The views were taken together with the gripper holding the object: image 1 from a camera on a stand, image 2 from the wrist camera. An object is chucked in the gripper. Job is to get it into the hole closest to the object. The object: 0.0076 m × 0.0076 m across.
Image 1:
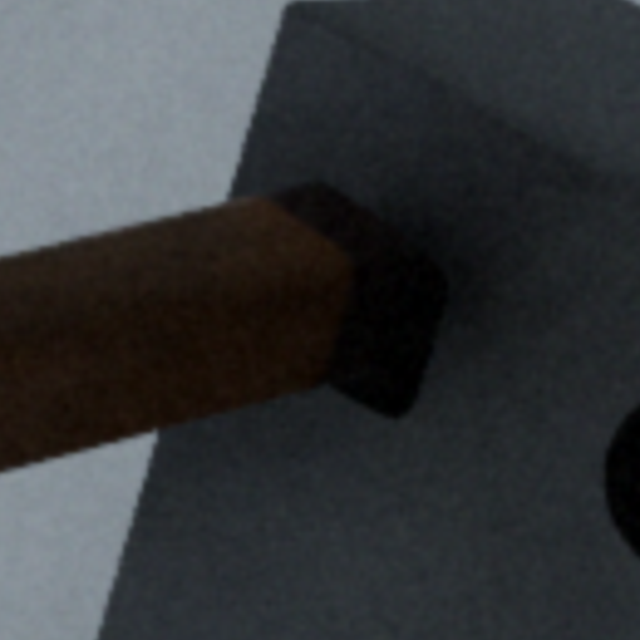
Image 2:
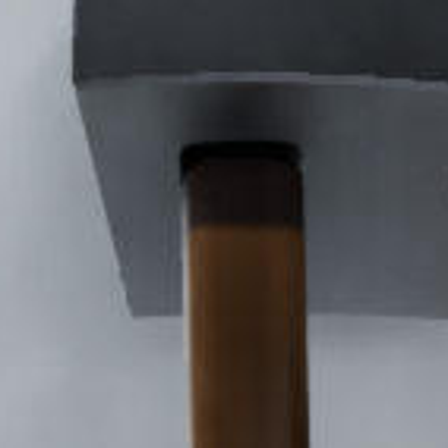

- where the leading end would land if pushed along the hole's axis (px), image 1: [379, 270]
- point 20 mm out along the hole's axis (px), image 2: [249, 424]
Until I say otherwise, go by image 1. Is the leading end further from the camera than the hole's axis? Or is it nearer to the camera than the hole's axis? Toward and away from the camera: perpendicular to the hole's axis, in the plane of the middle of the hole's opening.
nearer
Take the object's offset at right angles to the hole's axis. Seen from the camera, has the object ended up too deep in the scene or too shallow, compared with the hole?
Too shallow
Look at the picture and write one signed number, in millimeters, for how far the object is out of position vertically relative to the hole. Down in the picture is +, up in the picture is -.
-2.1 mm
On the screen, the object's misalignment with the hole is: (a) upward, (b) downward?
(a) upward
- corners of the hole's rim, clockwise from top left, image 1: [327, 202], [456, 271], [407, 430], [280, 359]
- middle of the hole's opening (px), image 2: [240, 168]
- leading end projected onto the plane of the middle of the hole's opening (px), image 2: [239, 153]
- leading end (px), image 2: [240, 174]
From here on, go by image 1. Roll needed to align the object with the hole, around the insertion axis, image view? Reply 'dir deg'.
ccw 5
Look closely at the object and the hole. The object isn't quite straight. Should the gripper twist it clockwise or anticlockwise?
anticlockwise
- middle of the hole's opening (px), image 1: [367, 315]
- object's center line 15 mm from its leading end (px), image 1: [142, 328]
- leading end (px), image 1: [355, 273]
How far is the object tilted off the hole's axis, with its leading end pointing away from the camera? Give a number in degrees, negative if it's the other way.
-4
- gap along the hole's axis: 1.8 mm
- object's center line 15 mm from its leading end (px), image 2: [245, 376]
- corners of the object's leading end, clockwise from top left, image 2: [186, 153], [307, 157], [288, 195], [179, 192]
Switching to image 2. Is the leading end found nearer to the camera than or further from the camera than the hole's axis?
nearer
